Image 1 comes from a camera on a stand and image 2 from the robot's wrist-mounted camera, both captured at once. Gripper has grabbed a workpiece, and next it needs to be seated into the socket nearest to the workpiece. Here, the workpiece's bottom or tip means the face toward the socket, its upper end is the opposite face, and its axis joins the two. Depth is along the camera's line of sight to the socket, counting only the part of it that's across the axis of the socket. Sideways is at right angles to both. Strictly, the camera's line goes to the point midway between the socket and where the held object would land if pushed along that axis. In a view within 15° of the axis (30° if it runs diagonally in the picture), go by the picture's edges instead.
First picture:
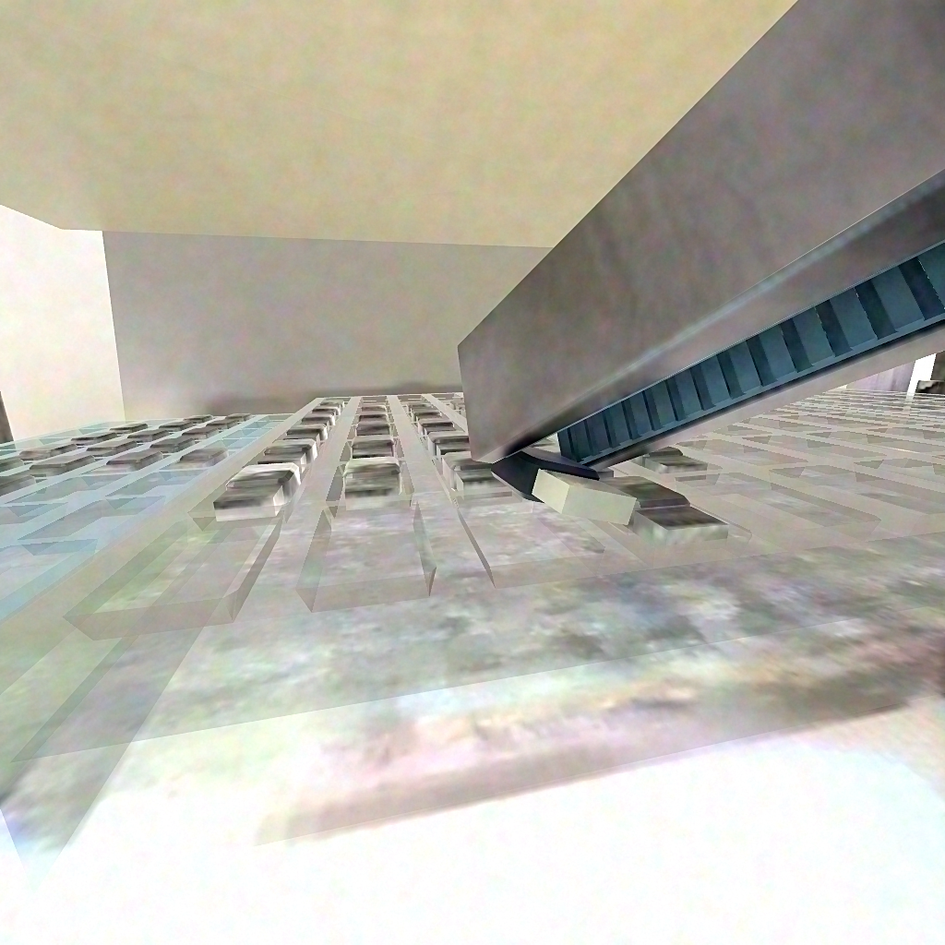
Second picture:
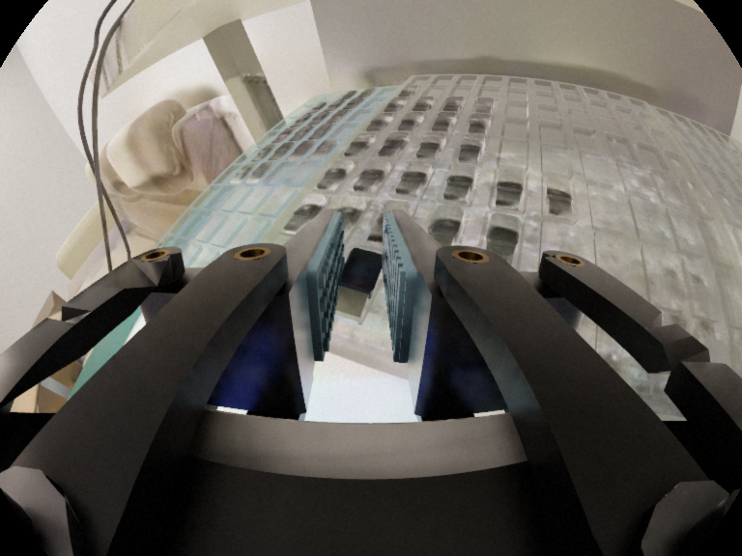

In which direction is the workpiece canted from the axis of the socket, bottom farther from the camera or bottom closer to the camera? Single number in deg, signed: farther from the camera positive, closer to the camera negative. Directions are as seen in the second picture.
11.2

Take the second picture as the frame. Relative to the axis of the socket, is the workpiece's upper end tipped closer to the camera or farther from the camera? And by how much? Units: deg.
closer, 11.2 degrees

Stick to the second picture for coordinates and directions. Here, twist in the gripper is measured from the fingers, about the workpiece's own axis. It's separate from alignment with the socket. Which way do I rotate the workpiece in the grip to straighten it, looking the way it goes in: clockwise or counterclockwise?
counterclockwise

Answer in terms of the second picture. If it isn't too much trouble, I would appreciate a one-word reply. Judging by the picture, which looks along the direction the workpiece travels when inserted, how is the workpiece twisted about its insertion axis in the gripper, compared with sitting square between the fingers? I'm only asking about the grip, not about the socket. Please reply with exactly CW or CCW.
CW

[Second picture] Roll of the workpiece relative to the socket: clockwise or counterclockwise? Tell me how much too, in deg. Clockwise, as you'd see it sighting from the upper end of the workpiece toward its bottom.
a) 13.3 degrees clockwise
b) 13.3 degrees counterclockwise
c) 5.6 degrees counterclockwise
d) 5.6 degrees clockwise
c

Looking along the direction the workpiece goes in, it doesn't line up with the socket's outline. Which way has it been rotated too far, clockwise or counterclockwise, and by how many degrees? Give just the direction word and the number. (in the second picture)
counterclockwise 5.6

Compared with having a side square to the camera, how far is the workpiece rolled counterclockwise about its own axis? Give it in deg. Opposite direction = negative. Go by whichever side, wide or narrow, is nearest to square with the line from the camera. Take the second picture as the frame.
-22.0

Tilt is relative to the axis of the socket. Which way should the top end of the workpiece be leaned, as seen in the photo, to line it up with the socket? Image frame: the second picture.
Left

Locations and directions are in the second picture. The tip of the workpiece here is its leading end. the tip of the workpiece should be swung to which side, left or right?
right

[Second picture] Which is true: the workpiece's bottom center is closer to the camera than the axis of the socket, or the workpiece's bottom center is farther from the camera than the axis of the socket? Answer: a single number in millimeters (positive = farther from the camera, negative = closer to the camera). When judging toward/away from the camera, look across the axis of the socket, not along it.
-6
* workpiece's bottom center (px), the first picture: [548, 499]
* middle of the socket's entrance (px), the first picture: [517, 519]
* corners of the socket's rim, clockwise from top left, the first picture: [451, 496], [535, 489], [611, 552], [489, 566]
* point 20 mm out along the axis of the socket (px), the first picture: [518, 413]
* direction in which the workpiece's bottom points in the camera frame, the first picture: [-0.25, 0.95, 0.17]
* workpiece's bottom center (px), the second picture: [357, 287]
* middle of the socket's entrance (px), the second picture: [356, 284]
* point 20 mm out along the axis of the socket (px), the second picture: [341, 253]
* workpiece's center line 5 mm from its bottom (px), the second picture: [357, 281]
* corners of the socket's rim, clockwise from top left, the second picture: [353, 250], [392, 257], [359, 324], [318, 312]
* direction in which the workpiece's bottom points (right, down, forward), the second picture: [-0.01, 0.52, 0.85]
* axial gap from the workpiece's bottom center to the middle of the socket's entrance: 5 mm
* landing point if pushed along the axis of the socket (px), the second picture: [361, 294]
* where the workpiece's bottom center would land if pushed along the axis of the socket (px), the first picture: [547, 525]

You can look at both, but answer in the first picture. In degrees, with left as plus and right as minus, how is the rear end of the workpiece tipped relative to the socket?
-14.6°

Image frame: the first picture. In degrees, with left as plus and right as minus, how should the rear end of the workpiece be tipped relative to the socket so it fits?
+14.6°
